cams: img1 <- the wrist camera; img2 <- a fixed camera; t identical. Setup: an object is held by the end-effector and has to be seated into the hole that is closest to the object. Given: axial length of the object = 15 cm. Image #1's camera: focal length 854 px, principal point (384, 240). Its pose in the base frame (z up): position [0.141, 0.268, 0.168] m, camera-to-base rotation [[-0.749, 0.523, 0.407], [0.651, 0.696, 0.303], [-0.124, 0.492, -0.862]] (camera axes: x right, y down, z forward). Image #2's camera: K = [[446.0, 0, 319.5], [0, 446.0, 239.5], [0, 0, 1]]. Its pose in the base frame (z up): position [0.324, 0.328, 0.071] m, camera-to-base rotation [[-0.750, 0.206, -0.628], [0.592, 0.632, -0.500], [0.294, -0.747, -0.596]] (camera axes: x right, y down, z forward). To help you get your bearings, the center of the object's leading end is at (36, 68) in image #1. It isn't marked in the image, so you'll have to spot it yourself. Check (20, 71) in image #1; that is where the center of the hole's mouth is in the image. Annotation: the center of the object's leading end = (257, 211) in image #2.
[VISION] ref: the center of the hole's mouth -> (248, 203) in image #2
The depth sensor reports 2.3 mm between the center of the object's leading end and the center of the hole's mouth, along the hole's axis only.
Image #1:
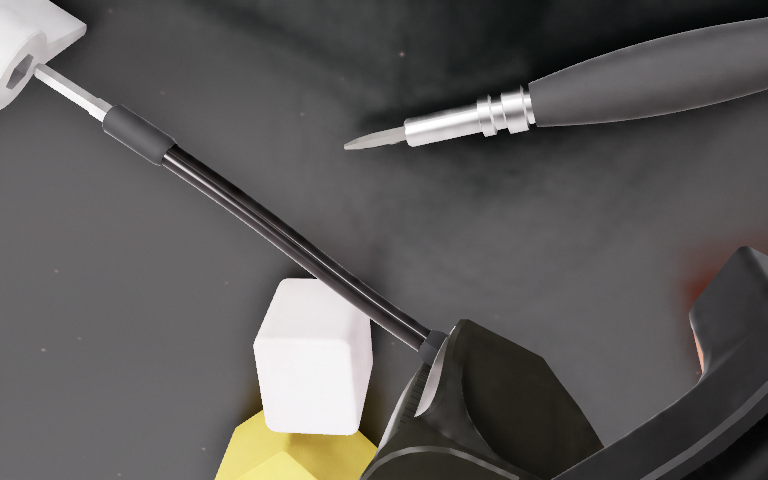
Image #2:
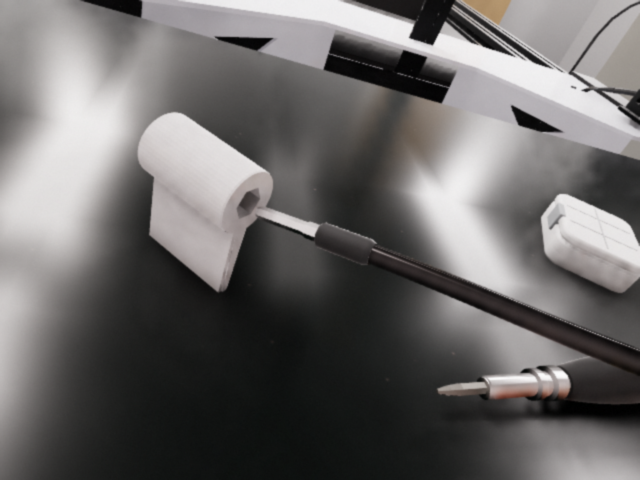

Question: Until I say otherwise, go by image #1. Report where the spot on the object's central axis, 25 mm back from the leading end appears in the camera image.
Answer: (128, 129)
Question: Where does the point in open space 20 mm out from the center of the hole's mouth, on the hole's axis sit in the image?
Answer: (100, 122)
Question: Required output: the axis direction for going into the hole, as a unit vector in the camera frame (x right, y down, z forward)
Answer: [-0.83, -0.53, -0.18]
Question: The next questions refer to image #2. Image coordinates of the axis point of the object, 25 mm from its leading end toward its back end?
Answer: (334, 240)
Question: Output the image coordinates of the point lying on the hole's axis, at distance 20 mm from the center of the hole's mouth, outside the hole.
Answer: (302, 242)
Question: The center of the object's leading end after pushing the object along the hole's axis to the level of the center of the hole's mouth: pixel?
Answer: (251, 207)
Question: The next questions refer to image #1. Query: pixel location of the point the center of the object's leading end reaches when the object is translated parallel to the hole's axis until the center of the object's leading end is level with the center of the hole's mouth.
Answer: (27, 62)
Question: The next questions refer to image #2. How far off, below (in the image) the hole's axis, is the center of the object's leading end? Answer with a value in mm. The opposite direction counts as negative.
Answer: 0.3
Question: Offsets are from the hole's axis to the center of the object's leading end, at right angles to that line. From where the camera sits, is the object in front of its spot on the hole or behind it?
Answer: behind
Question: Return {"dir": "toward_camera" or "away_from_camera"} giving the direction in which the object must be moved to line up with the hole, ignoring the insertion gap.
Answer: {"dir": "toward_camera"}
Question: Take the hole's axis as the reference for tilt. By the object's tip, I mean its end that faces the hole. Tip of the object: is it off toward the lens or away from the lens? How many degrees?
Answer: Away from the lens, 4°
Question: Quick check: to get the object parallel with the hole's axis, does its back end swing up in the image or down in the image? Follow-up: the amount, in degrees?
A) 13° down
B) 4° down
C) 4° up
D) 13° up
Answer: A
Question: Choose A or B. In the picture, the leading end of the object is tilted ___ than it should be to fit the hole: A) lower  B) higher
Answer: A
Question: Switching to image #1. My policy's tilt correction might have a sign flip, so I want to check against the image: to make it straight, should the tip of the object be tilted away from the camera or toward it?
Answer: The tip should be tilted toward the camera.
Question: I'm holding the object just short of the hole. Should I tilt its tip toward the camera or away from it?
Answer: Toward the camera.
